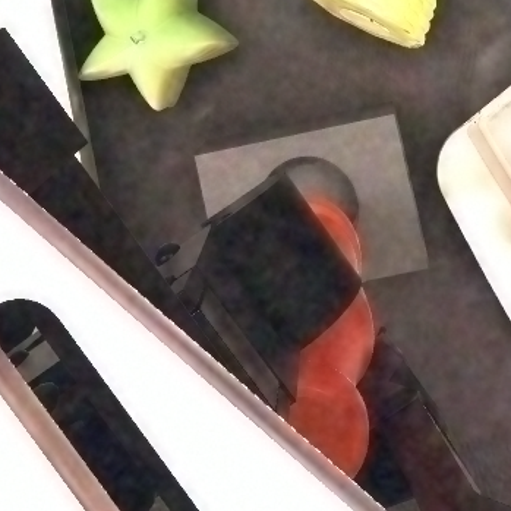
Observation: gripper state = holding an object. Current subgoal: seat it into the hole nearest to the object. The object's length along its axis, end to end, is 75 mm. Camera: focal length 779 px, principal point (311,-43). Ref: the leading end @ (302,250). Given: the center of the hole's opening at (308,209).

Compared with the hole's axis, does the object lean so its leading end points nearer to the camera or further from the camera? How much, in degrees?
3 deg nearer
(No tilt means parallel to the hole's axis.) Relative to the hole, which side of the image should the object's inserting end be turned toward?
Right
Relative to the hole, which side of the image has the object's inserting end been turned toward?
Left
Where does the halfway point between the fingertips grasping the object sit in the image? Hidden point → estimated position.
(311,287)
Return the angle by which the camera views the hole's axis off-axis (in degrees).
16
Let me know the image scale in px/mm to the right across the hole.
3.3
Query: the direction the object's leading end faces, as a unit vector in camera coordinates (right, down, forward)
[-0.01, -0.04, 1.00]
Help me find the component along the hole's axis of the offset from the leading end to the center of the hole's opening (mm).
35.0
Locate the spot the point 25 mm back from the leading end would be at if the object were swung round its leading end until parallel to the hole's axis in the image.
(295,288)
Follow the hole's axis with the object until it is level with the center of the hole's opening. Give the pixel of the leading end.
(310,210)
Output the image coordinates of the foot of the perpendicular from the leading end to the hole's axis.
(300,248)
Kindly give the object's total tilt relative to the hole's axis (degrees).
5
